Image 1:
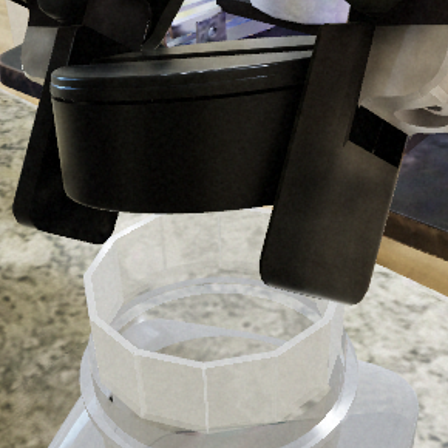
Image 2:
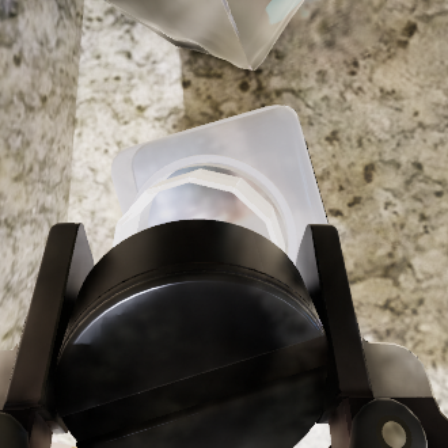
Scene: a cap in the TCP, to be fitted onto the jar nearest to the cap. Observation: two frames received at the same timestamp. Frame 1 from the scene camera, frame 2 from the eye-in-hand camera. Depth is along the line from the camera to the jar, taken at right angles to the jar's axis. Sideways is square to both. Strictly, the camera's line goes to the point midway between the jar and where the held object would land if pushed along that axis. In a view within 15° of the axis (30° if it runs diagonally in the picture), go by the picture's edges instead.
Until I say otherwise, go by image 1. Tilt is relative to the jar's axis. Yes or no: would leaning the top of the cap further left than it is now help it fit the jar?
no

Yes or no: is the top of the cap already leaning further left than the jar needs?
yes

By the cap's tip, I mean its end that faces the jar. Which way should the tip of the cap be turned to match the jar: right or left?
Left

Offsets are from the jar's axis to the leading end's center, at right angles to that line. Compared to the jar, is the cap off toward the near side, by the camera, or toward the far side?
Toward the far side, 8 mm.

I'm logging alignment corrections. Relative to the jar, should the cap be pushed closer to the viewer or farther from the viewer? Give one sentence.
It should be pushed closer to the viewer.

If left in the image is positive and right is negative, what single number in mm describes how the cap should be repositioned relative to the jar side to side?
+2 mm

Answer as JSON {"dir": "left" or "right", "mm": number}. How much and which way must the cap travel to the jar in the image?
{"dir": "left", "mm": 2}

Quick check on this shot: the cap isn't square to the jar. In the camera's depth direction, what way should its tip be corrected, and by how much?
Away from the camera, 20°
